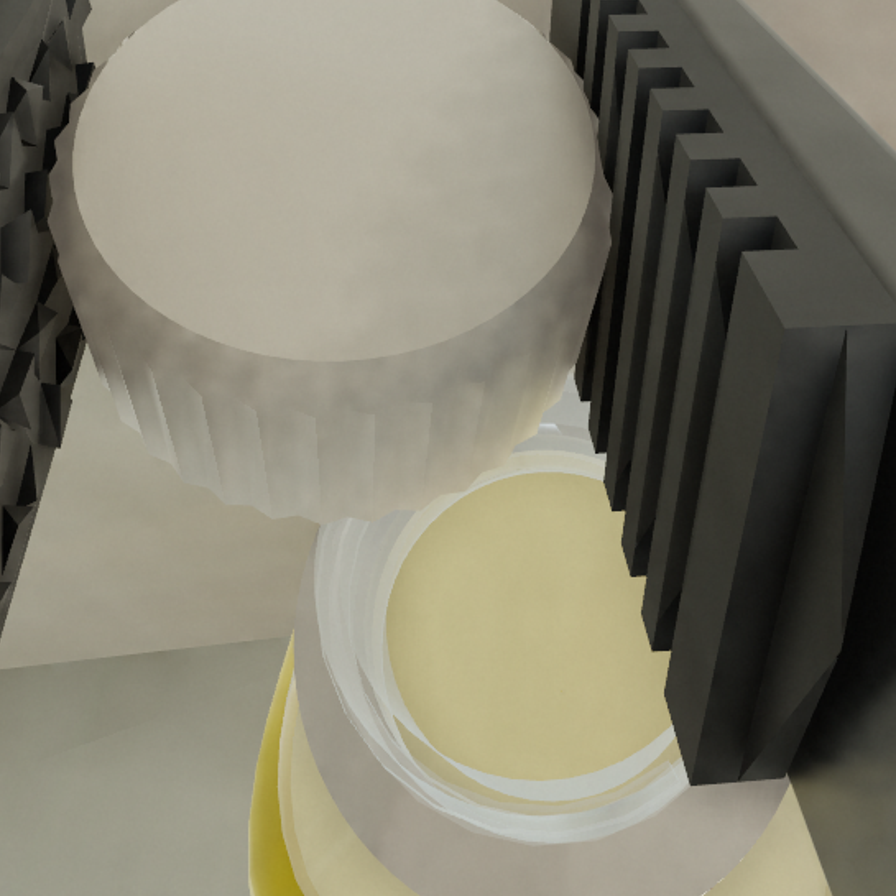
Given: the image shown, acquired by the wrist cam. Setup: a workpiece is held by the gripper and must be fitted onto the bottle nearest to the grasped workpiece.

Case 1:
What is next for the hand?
Tilt the workpiece's tail end 11° left, pivoting on its leading end. Move the workpiece 5.5 mm right and 17.3 mm towards the camera. Then push it straight on.
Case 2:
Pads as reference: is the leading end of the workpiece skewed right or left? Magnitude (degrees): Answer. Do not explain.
0°
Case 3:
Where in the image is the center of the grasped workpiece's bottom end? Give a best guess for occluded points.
(342, 285)
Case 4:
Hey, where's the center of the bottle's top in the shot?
(529, 552)
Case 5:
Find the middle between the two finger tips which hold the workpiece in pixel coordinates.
(337, 100)
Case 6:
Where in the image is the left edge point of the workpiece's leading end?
(93, 346)
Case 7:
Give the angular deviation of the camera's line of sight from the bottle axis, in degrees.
17
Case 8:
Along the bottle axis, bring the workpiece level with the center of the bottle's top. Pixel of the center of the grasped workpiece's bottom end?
(359, 329)
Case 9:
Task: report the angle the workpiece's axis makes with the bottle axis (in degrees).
11
